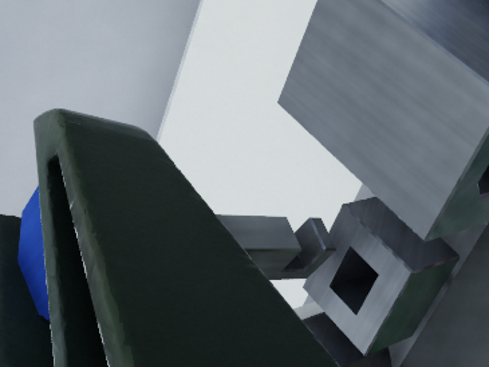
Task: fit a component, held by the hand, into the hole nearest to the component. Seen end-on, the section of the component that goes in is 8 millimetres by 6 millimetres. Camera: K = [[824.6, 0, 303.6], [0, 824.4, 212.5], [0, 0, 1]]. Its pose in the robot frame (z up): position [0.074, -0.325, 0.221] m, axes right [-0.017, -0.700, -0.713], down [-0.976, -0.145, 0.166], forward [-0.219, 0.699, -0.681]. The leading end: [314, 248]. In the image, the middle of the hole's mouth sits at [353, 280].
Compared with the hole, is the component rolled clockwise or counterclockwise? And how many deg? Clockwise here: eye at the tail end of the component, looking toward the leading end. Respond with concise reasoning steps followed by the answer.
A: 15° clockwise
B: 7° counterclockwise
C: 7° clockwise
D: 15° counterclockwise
Across its leading end, its midline runs from [306, 231] to [322, 265]
Matched to the hole, that would run from [304, 235] to [325, 261]
So it's rolled about 15° clockwise
Answer: A
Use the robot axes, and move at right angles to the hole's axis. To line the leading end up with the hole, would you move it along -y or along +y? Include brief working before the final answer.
Move down in the image ≈ 6.4 mm, along [-0.92, -0.39, 0.00]
Move farther from the camera ≈ -0.8 mm, along [-0.39, 0.92, 0.00]
y: 6.4 × -0.39 + -0.8 × 0.92 = -3.2 mm
Answer: -y
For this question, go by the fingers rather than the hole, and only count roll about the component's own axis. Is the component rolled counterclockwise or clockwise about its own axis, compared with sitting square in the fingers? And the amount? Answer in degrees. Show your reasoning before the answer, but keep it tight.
Across its leading end, its midline runs from [306, 231] to [322, 265]
Square in the fingers, that would run from [304, 234] to [324, 262]
So it's rolled about 10° clockwise
Answer: Clockwise, 10°
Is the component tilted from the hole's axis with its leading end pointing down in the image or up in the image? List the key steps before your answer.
Leading end at [314, 248]
10 mm back along its center line: [262, 248]
If it were straight, that would be at [264, 262]
The difference has a component of 13.4 px up in the image
At about 7.09 px/mm, that's 13.4 / 7.09 = 1.9 mm
Its tail end leans asin(1.9 / 10) = 11° that way, so its leading end points down in the image
Answer: Down
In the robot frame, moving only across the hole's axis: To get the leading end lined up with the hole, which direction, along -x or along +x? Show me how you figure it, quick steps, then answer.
Move down in the image ≈ 6.4 mm, along [-0.92, -0.39, 0.00]
Move farther from the camera ≈ -0.8 mm, along [-0.39, 0.92, 0.00]
x: 6.4 × -0.92 + -0.8 × -0.39 = -5.6 mm
Answer: -x
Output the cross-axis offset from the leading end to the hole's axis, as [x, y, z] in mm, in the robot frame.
[-5.6, -3.2, 0.0]
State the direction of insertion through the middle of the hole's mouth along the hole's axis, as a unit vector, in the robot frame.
[0.00, 0.00, -1.00]
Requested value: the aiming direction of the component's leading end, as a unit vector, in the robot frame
[-0.19, -0.04, -0.98]
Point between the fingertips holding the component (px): [49, 190]
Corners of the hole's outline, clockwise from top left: [349, 245], [379, 274], [356, 316], [328, 286]
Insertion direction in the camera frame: [0.71, -0.17, 0.68]
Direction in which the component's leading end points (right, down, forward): [0.73, 0.03, 0.68]
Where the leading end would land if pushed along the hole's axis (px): [337, 241]
